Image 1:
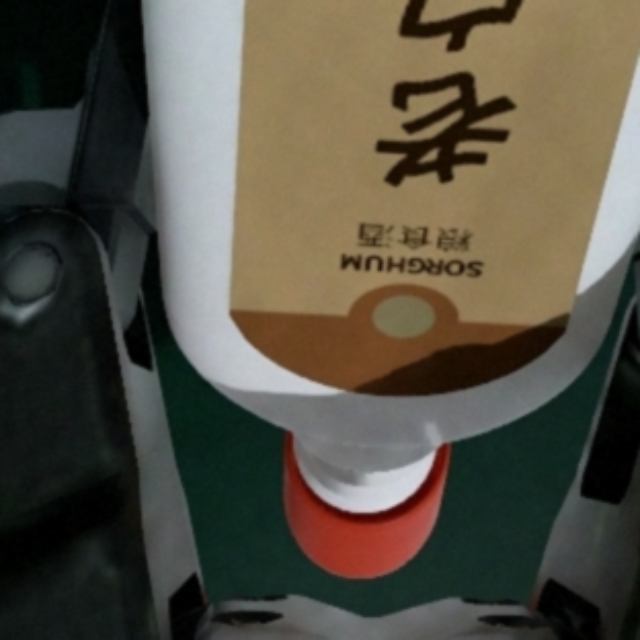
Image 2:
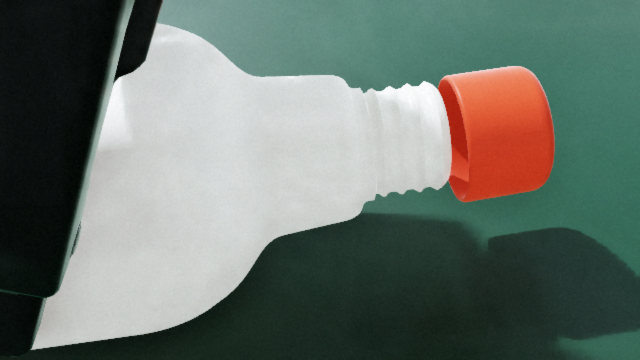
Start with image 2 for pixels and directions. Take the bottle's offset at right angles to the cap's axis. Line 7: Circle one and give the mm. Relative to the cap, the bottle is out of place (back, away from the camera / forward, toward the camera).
Forward, toward the camera, 2 mm

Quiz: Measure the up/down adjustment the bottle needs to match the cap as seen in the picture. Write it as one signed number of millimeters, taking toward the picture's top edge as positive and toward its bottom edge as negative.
-2 mm
